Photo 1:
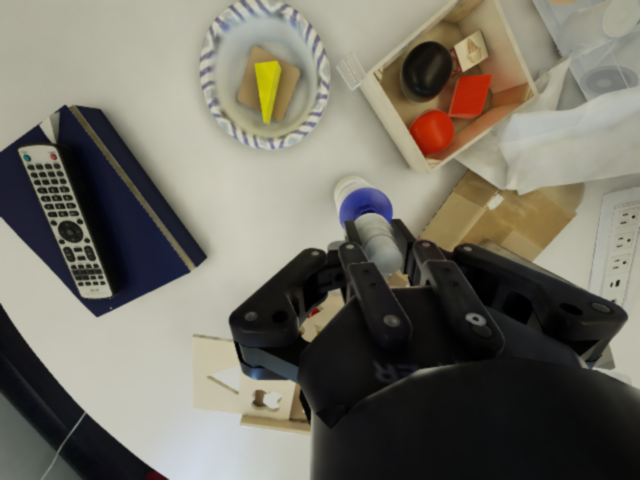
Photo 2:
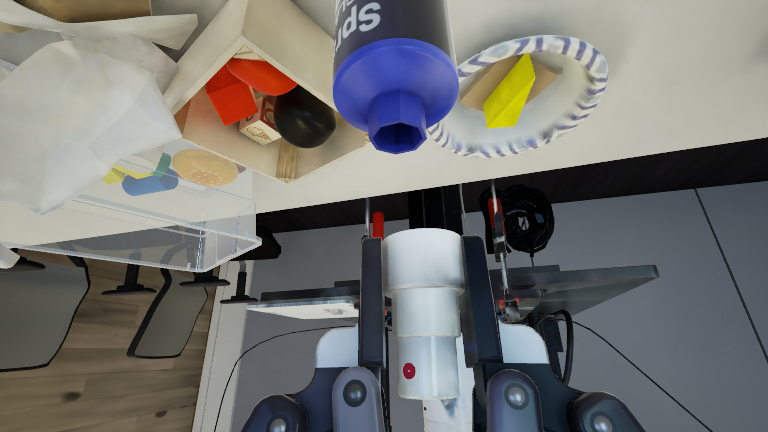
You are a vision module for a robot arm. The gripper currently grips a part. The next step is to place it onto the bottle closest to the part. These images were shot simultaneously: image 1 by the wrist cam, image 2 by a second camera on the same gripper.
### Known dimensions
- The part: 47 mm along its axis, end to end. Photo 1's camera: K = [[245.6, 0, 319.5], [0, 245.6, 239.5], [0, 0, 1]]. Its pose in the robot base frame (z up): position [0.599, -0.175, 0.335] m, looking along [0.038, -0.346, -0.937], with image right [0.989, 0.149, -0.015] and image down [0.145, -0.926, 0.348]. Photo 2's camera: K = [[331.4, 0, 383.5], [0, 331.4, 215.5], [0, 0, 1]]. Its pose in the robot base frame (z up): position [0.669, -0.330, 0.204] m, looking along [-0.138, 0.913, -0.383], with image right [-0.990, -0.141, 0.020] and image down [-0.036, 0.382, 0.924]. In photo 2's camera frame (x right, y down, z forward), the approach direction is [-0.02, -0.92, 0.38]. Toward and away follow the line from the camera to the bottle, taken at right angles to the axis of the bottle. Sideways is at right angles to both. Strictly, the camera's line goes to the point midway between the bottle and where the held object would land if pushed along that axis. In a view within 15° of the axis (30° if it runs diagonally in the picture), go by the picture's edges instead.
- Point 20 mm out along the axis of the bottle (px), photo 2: [400, 185]
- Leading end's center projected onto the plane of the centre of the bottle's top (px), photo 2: [414, 143]
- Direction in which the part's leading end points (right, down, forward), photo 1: [0.01, -0.36, 0.93]
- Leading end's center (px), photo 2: [421, 241]
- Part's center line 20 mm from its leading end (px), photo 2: [425, 301]
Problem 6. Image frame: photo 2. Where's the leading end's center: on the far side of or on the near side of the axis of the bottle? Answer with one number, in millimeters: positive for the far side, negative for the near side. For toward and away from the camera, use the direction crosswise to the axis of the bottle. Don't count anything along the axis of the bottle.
3.5
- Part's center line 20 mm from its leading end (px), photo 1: [375, 242]
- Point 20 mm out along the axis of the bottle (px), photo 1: [373, 227]
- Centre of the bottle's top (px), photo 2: [398, 138]
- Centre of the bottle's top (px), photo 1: [369, 220]
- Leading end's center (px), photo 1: [369, 231]
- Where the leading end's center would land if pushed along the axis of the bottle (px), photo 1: [361, 216]
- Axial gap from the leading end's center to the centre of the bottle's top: 40.6 mm
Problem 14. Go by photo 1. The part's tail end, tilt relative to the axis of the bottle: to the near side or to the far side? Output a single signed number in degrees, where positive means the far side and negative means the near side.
0.9
